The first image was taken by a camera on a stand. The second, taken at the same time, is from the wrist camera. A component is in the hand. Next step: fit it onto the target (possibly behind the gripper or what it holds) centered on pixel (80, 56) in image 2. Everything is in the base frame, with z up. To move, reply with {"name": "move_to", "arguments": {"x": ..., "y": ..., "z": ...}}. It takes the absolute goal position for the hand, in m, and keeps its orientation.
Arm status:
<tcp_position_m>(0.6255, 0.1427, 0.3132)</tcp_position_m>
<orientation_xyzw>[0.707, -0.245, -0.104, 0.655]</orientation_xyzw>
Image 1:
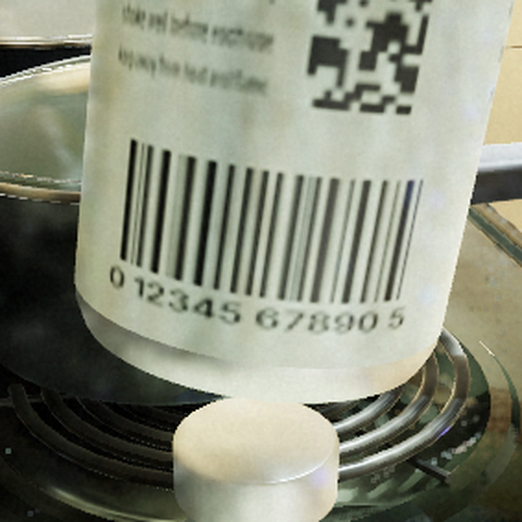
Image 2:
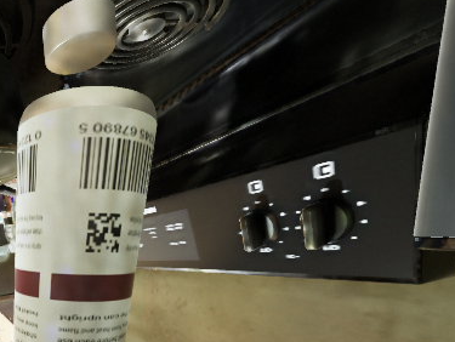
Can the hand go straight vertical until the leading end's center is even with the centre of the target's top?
{"name": "move_to", "arguments": {"x": 0.6255, "y": 0.1427, "z": 0.2942}}
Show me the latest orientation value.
[0.707, -0.245, -0.104, 0.655]
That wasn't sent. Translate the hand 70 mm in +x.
{"name": "move_to", "arguments": {"x": 0.6955, "y": 0.1427, "z": 0.3132}}
